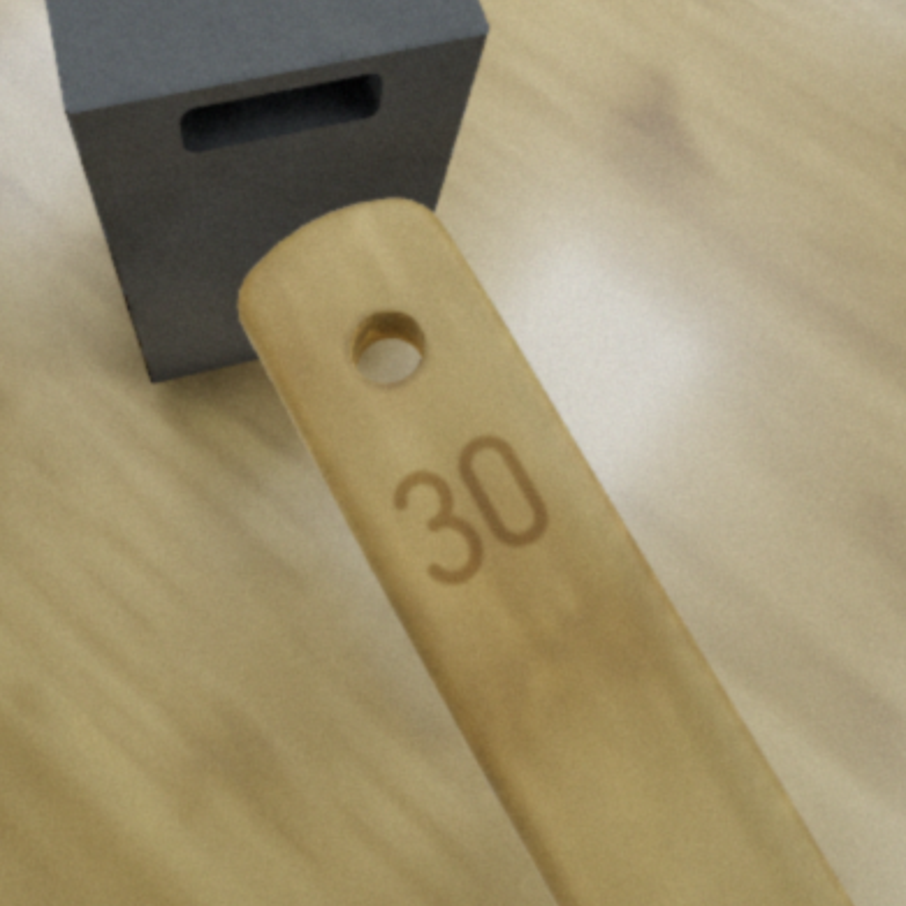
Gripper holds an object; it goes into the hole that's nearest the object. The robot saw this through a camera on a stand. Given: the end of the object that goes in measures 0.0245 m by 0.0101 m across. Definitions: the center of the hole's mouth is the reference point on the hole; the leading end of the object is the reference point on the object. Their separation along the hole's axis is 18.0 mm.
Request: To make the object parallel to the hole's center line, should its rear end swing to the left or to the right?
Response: left
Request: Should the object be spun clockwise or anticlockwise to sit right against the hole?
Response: clockwise
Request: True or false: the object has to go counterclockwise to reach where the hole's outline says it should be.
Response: False.
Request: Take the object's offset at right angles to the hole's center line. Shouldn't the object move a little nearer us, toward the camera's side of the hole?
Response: No
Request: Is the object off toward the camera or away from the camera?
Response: toward the camera
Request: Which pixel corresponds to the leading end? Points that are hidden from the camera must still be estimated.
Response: (316, 230)
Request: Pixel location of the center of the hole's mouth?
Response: (282, 113)
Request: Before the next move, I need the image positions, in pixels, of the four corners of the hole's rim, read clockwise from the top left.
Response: (177, 111), (385, 70), (377, 116), (184, 155)
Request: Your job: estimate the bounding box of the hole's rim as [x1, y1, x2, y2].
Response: [177, 70, 385, 155]
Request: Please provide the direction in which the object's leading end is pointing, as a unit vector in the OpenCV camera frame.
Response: [-0.46, -0.79, 0.40]
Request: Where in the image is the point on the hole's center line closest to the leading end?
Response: (318, 244)
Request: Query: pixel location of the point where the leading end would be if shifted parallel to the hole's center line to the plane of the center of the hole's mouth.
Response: (279, 97)
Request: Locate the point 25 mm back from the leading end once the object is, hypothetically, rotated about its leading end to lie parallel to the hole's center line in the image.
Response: (374, 444)
